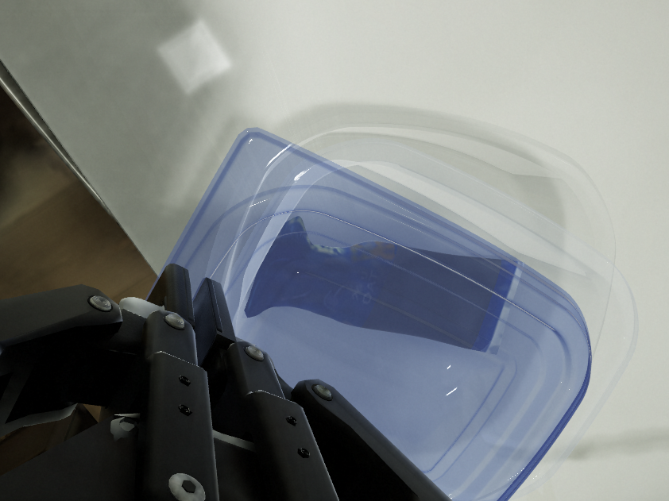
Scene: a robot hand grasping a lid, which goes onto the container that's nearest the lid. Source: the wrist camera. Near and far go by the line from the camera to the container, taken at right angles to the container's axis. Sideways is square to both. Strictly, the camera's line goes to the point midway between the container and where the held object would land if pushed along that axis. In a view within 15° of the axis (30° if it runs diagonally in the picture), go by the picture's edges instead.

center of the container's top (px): (433, 338)
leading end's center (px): (366, 375)
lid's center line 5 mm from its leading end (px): (370, 384)
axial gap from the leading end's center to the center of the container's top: 11 mm
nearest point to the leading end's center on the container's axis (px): (444, 351)
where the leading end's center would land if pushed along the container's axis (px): (358, 361)
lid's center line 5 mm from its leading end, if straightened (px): (370, 382)
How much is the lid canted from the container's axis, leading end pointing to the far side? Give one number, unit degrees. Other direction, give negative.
-7
